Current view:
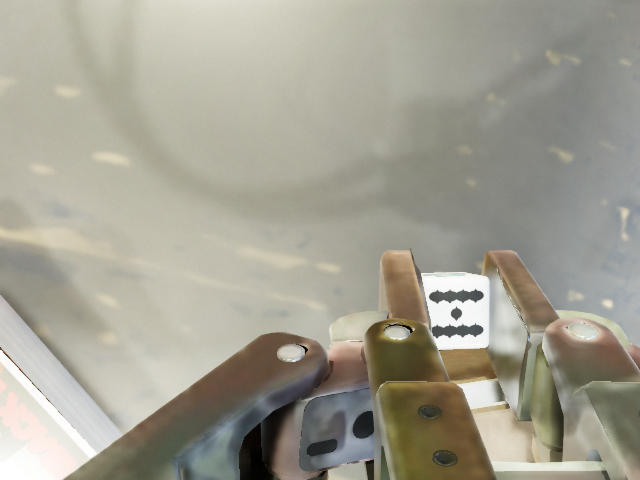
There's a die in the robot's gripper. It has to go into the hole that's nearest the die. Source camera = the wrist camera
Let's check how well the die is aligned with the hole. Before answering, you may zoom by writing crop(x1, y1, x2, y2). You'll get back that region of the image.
crop(330, 200, 580, 450)
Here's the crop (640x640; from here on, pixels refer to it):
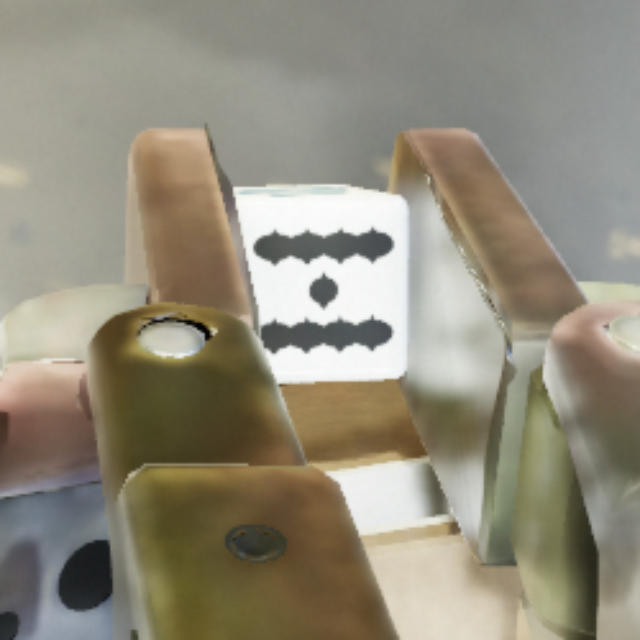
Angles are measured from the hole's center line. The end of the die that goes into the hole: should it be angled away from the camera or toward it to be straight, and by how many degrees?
Away from the camera, 2°
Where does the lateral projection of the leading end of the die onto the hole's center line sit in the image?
(341,362)
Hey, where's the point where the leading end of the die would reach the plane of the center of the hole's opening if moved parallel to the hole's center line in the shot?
(316,505)
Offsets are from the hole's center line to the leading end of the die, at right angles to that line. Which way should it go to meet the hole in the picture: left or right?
Right
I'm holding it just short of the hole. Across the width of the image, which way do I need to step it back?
To the right.
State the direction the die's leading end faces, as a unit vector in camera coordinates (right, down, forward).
[0.01, 1.00, 0.02]
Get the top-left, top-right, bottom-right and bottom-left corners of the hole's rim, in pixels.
(250,489), (439,460), (488,509), (277,541)
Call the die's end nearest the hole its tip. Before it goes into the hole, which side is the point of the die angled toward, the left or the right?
It's angled toward the left.
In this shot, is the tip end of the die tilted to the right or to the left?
It's tilted to the left.
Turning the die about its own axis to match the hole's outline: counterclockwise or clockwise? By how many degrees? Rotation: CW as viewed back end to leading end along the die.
9° clockwise
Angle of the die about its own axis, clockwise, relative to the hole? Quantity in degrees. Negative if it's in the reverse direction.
-9
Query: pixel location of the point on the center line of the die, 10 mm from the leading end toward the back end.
(293,256)
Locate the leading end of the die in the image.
(294,369)
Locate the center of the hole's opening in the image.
(362,498)
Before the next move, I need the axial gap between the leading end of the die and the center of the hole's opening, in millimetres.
12.3
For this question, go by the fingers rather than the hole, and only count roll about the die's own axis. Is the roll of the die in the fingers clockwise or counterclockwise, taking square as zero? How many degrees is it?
8° counterclockwise
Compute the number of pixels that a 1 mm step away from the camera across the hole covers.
3.0
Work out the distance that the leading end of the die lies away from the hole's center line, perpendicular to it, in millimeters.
4.2
